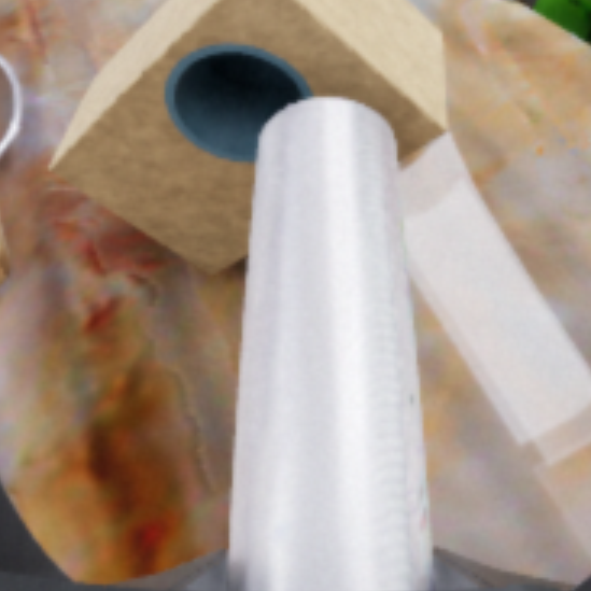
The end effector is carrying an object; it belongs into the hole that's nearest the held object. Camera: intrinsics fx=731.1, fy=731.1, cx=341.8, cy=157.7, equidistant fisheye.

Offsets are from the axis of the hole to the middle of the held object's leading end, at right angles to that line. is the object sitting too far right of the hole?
yes

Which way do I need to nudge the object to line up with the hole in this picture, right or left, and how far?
Left, 28.8 mm

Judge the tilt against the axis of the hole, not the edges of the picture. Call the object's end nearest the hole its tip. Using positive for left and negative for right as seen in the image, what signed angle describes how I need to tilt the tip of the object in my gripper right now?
-6°
